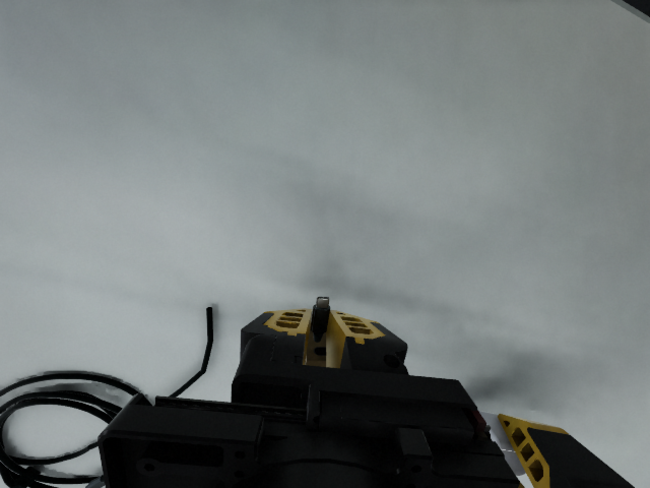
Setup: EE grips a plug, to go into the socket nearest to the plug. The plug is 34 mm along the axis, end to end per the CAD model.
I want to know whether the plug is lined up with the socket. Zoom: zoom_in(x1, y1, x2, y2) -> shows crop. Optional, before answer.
zoom_in(260, 280, 370, 390)
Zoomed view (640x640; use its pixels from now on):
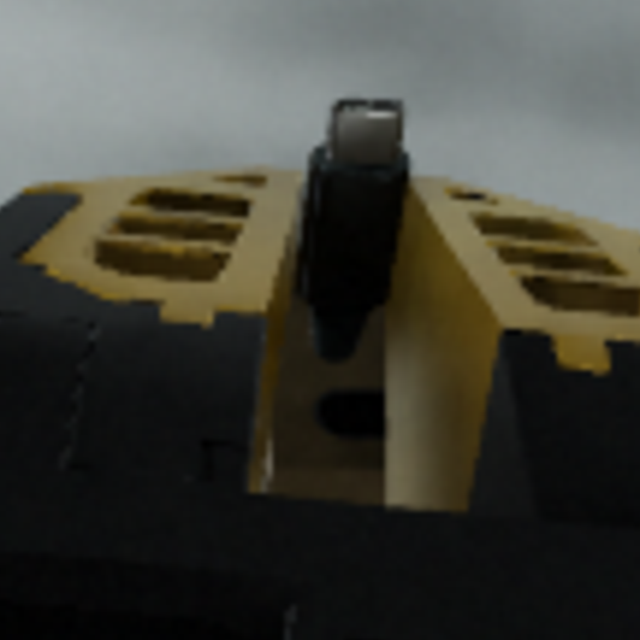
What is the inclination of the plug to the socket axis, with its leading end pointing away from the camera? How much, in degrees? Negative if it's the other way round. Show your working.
Leading end at [334, 348]
30 mm back along its center line: [364, 136]
If it were straight, that would be at [364, 132]
The difference has a component of 4.3 px closer to the camera
At about 5.08 px/mm, that's 4.3 / 5.08 = 0.8 mm
Its rear end leans asin(0.8 / 30) = 2° that way, so its leading end points farther from the camera
So: 2
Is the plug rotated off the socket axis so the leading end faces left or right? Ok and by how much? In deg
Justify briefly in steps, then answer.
Leading end at [334, 348]
30 mm back along its center line: [364, 136]
If it were straight, that would be at [364, 132]
The difference has a component of 1.0 px right
At about 9.08 px/mm, that's 1.0 / 9.08 = 0.1 mm
Its rear end leans asin(0.1 / 30) = 0° that way
So: 0°
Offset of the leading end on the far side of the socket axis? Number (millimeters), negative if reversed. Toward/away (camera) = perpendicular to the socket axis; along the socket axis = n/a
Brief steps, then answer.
Leading end at [334, 348], socket at [368, 413]
Gap along the axis ≈ 12.5 mm
Pushed straight in, it lands at [322, 431]
Its miss has a component of 25.8 px closer to the camera
Scale that way ≈ 6.26 px/mm
Offset = 25.8 / 6.26 = 4.1 mm
So: -4.1
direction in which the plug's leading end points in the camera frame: [-0.12, 0.93, 0.35]
